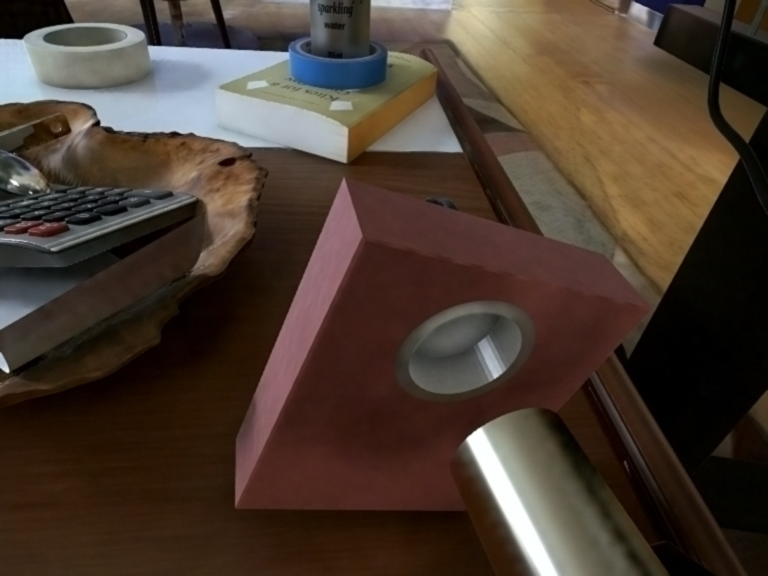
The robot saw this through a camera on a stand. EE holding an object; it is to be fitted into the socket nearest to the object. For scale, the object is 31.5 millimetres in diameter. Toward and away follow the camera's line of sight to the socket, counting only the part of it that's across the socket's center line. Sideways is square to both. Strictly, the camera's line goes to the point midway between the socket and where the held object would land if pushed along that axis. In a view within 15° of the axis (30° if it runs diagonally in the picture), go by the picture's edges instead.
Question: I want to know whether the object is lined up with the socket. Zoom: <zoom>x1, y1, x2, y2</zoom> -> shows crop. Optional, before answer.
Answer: <zoom>260, 196, 640, 576</zoom>
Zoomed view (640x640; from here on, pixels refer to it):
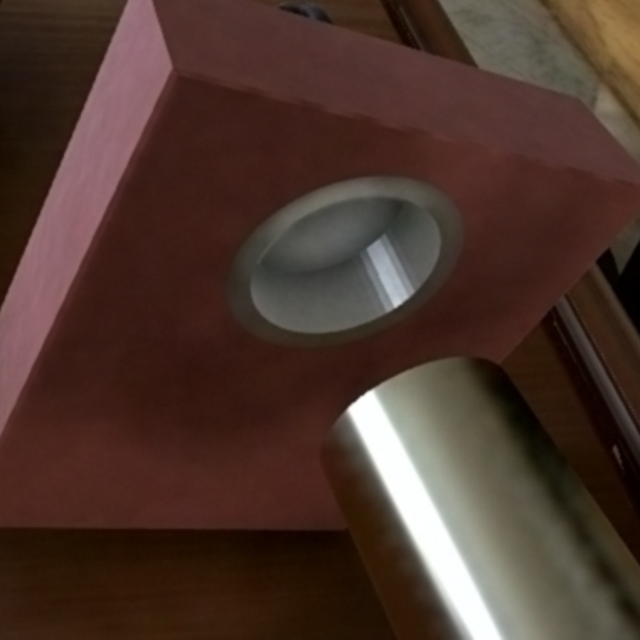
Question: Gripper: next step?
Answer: Swing the object's back end 5.2° to the left, pivoting on its leading end. Move the object 10.1 mm toward the viewer. Then push it straight in.
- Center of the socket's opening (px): [346, 269]
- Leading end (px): [415, 425]
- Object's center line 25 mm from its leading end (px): [505, 586]
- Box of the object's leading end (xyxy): [319, 357, 509, 487]
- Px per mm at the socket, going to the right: 6.0
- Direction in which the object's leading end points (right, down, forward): [-0.29, -0.60, 0.74]
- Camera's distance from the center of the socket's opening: 14.5 cm
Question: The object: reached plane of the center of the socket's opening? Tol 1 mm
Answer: No
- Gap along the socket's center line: 24.6 mm
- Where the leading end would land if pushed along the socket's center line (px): [361, 302]
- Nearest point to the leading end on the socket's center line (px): [402, 394]
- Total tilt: 5.2°
